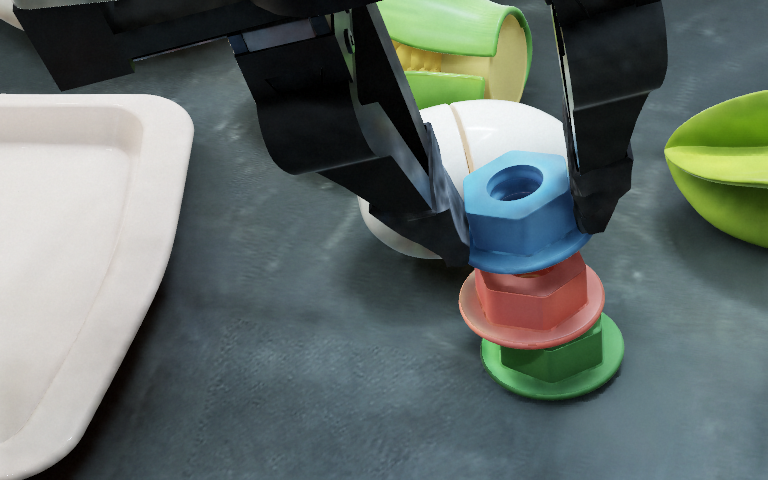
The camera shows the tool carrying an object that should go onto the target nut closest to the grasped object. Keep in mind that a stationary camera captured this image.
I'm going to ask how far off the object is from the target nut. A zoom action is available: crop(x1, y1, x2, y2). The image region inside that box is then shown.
crop(410, 90, 670, 350)
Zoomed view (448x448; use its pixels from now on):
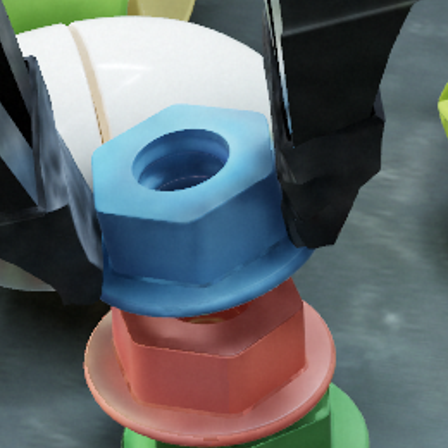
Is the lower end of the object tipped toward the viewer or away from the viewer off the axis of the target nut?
Toward
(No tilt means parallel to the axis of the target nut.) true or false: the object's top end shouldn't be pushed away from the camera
true
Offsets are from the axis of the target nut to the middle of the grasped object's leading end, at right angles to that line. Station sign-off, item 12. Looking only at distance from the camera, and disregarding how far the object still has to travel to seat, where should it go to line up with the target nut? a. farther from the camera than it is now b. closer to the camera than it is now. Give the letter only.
b
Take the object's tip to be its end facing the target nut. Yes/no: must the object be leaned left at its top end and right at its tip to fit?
no
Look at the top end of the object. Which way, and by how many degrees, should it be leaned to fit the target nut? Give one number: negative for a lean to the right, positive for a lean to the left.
-10°
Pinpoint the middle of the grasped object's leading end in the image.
x=202, y=237
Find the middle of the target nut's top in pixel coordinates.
x=206, y=291
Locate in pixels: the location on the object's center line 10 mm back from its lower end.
x=185, y=178
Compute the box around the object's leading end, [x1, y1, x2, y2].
[77, 157, 329, 321]
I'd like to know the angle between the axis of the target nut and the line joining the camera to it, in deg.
50 degrees
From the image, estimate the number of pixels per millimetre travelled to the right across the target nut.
7.5
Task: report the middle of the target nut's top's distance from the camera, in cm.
42.2 cm
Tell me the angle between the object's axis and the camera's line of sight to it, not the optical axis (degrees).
53 degrees
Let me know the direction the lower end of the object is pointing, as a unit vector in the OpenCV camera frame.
[0.26, 0.77, 0.59]
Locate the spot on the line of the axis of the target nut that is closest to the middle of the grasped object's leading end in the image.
x=204, y=244
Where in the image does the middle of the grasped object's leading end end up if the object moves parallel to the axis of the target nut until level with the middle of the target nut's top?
x=204, y=284
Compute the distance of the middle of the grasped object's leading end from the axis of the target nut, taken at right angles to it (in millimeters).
1.6 mm
